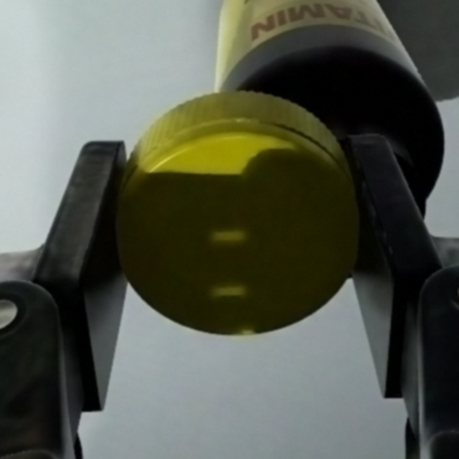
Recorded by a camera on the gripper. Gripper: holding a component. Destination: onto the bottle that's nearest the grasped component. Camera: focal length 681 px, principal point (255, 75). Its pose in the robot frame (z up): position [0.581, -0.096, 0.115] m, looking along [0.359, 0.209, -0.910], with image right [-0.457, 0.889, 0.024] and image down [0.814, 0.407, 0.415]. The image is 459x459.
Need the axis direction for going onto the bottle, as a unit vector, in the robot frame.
[0.00, 0.00, -1.00]
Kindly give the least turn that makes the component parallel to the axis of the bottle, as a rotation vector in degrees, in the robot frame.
[0, 1, 0]
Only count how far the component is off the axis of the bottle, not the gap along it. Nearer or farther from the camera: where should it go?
farther
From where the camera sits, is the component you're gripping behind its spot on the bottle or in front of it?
In front
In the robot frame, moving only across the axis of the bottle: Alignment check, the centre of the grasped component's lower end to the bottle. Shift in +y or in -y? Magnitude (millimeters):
+y, 21.4 mm
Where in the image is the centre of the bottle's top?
(341, 213)
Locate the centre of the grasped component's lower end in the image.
(237, 192)
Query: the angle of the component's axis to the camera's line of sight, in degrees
33 degrees
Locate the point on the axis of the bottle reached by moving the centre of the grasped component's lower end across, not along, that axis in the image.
(345, 231)
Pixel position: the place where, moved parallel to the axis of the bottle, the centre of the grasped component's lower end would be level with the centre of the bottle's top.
(237, 175)
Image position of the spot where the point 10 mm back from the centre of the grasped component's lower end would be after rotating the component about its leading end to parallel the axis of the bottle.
(237, 227)
